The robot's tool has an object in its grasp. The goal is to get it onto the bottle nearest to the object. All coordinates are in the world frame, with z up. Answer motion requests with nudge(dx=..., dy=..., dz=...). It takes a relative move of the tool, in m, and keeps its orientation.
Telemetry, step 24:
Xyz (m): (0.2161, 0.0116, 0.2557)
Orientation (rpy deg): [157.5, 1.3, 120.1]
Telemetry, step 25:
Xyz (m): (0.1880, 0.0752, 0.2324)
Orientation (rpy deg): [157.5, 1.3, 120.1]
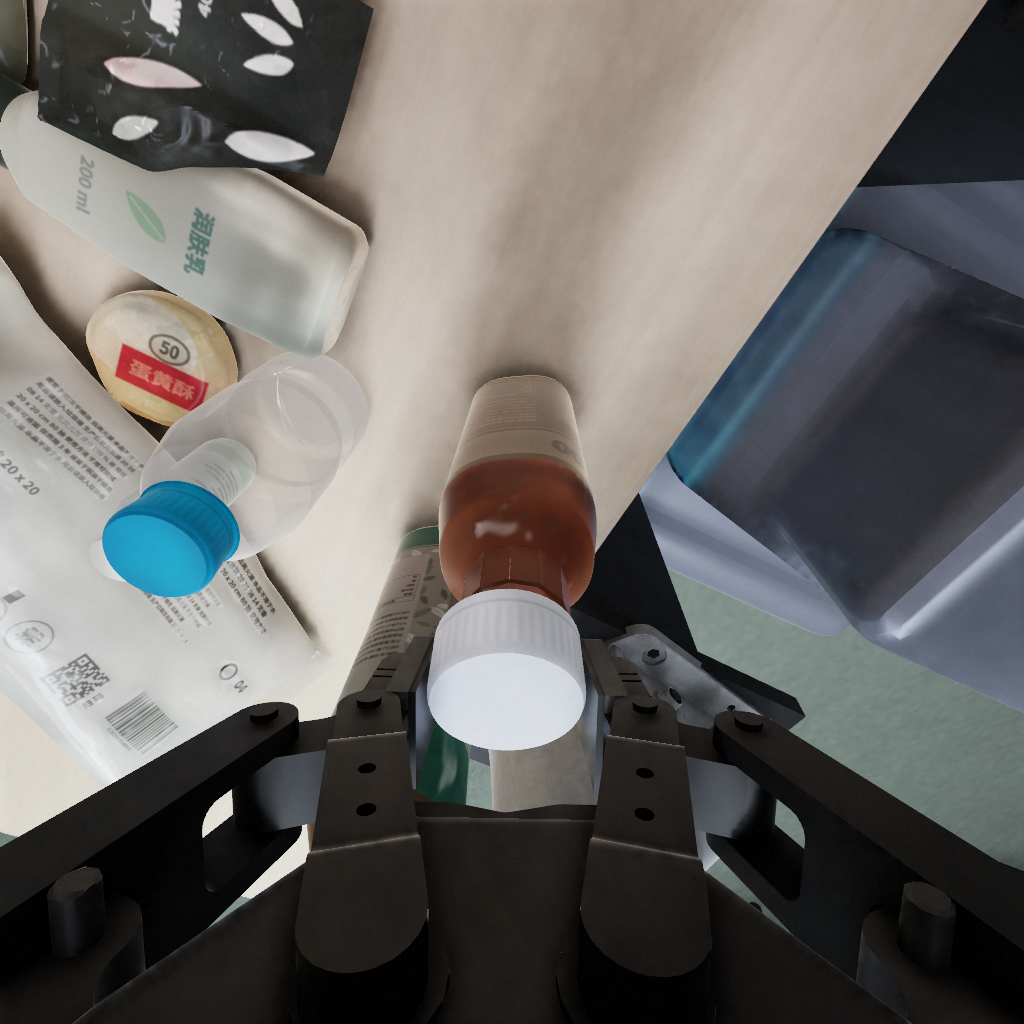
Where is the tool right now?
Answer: (0.1880, 0.0752, 0.2324)
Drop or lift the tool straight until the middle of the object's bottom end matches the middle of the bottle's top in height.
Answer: nudge(dx=0.0000, dy=0.0000, dz=-0.0103)
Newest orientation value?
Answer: [157.5, 1.3, 120.1]
